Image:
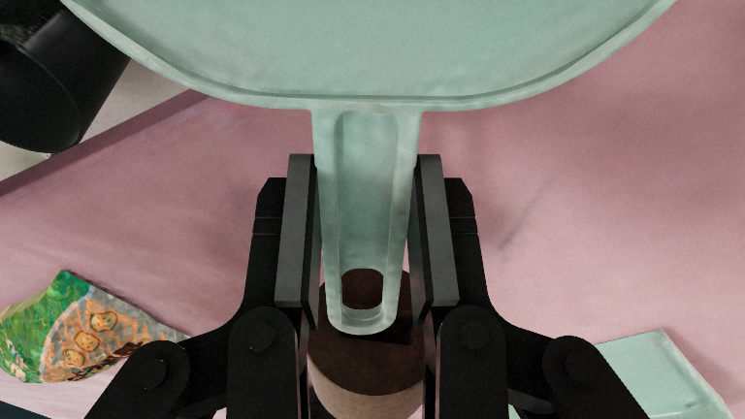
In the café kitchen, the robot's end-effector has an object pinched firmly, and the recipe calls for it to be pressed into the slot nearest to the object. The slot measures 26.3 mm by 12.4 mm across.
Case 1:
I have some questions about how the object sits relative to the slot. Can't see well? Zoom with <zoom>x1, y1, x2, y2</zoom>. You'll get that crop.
<zoom>280, 130, 560, 410</zoom>
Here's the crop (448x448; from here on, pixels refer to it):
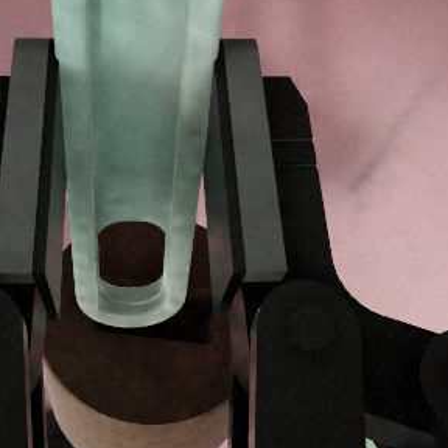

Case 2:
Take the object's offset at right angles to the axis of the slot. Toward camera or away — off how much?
2.1 mm toward the camera.

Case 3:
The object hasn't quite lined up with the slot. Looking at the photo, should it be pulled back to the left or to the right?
It should be pulled back to the right.

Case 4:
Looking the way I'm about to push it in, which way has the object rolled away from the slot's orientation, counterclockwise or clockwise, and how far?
Counterclockwise, 8°.

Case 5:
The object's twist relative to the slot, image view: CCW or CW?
CCW

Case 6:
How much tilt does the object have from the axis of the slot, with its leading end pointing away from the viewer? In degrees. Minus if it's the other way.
-11

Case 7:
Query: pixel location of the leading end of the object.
(130, 313)

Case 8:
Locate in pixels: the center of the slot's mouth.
(151, 309)

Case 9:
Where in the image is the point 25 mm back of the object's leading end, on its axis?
(132, 230)

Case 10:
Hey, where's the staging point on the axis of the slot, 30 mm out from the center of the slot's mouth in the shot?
(156, 232)

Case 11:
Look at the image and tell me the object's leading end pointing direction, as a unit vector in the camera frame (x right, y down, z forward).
[-0.03, 0.77, 0.63]

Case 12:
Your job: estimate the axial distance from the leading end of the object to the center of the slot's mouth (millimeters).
1.8
